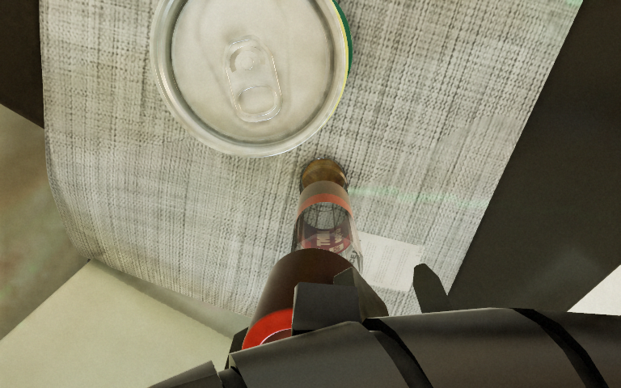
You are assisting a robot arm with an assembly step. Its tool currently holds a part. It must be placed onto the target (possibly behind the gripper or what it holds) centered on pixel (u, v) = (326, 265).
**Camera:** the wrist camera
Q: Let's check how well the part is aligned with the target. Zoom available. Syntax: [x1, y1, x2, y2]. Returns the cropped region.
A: [220, 170, 420, 370]
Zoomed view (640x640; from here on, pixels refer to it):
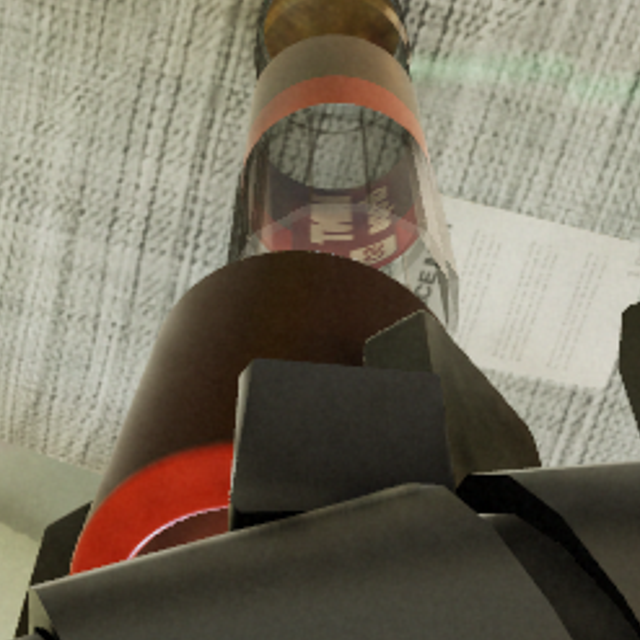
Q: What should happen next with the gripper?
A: Swing the part's tail end 5° right and 3° away from the camera, pivoting on its leading end. Shift the part 4.7 mm right and 1.0 mm away from the camera. Then guide it straight on.
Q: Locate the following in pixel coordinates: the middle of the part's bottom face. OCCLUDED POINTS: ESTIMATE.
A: (306, 393)
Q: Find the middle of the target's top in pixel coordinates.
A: (341, 306)
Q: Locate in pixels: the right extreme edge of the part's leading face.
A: (468, 400)
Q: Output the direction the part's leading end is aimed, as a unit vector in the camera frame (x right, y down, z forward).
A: [0.12, -0.30, 0.95]
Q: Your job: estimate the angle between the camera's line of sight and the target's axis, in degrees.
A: 32°
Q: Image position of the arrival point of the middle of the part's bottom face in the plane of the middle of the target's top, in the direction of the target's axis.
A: (307, 301)
